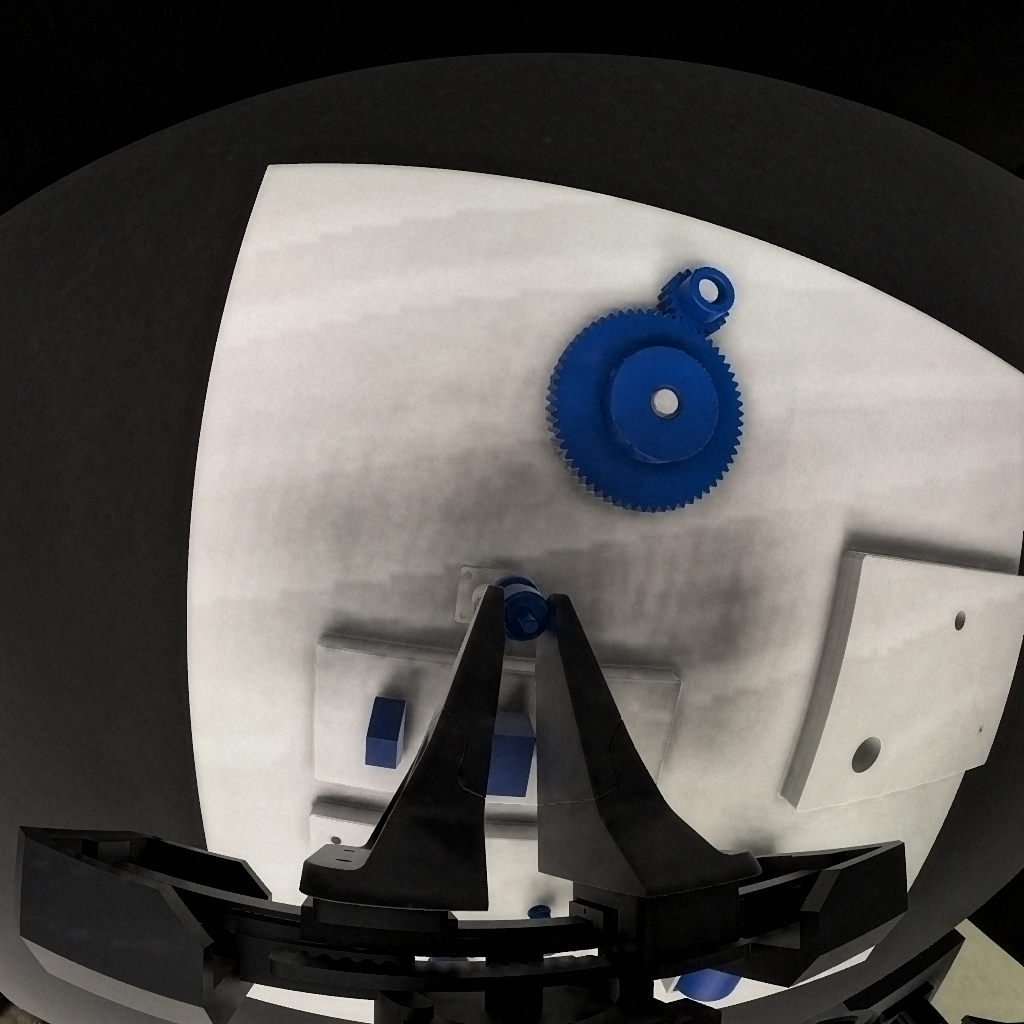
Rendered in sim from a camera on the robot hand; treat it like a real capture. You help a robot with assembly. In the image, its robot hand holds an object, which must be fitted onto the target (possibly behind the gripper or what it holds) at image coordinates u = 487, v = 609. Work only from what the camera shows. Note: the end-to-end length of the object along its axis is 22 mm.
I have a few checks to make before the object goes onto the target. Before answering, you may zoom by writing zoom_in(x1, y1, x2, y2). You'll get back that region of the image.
zoom_in(450, 500, 600, 650)
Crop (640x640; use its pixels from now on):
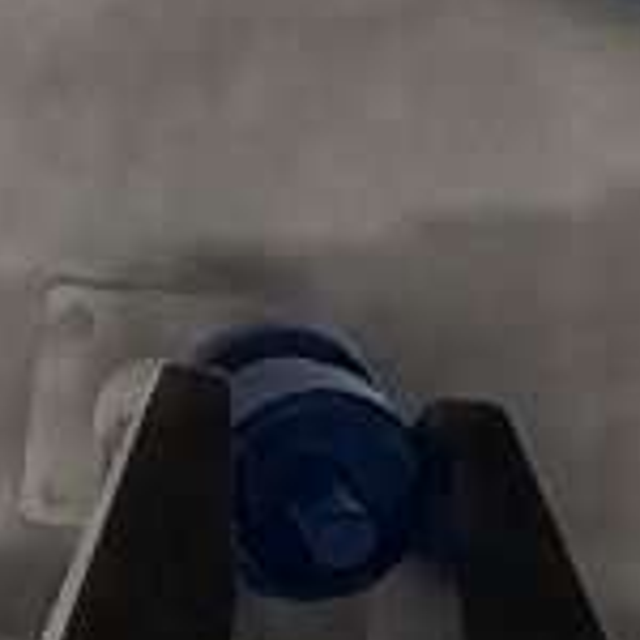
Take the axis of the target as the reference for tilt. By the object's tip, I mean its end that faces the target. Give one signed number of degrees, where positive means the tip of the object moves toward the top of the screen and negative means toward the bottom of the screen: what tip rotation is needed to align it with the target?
-5
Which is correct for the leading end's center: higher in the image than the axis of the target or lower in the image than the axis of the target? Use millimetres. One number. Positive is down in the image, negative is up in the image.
-3
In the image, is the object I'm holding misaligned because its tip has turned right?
No
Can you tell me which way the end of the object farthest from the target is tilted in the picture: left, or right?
Right
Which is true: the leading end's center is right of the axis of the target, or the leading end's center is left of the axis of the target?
Right
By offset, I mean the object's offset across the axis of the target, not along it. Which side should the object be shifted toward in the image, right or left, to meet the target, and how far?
Left, 7 mm
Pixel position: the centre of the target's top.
[161, 465]
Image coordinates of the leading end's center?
[268, 424]
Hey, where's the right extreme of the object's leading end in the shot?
[378, 418]
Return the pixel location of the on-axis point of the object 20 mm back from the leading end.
[338, 532]
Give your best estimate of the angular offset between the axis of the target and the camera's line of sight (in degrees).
14°
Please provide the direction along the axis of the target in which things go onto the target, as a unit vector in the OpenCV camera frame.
[-0.08, -0.05, 1.00]
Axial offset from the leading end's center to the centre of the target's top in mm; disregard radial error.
Unclear from nearly end-on: about 0 to 8 mm. A side view would settle it.
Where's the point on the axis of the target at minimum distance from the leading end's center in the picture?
[163, 478]
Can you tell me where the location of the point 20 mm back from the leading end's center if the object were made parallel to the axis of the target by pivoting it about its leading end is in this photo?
[300, 503]
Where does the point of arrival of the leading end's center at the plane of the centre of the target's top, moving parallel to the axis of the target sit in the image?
[264, 413]
